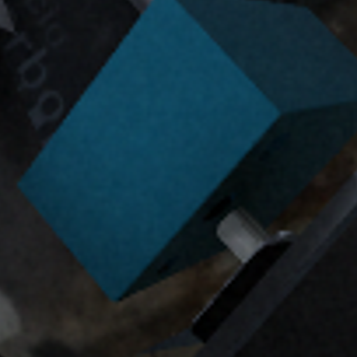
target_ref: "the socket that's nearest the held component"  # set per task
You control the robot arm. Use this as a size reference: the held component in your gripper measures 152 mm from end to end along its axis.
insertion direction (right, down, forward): [-0.67, -0.72, 0.18]
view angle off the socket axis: 77°
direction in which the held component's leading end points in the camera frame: [-0.68, -0.64, 0.37]
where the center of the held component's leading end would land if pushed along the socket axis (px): [219, 208]
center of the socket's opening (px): [219, 207]
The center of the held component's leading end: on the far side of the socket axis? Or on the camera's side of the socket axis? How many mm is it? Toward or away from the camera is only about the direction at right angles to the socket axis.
Hard to tell from this view: probably between 7 mm to the camera's side and 10 mm to the far side. A closer look or another angle would help.
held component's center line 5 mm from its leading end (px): [244, 234]
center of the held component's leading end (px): [232, 221]
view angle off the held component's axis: 67°
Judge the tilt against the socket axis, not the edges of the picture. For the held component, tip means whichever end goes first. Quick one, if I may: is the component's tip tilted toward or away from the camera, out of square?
Away
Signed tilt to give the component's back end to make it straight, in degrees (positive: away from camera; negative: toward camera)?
+12°
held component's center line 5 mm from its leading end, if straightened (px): [244, 236]
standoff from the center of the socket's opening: 5 mm
